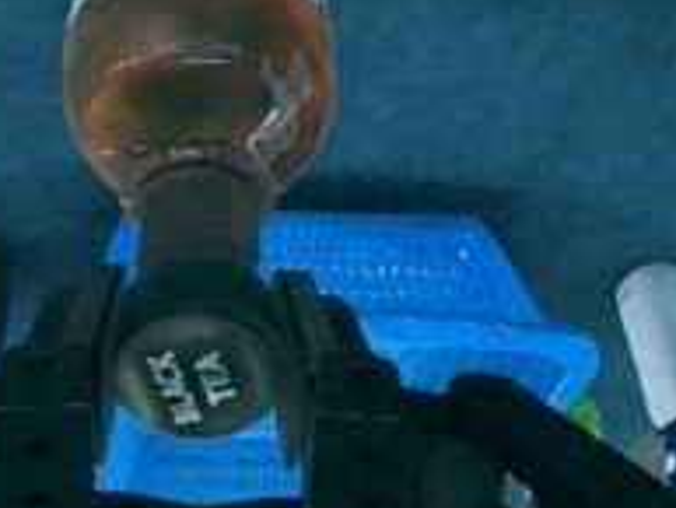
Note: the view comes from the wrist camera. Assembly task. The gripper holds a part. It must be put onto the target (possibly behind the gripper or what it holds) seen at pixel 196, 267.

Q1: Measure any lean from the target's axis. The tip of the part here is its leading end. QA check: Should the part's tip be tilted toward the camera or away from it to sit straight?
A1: The tip should be tilted 21° toward the camera.
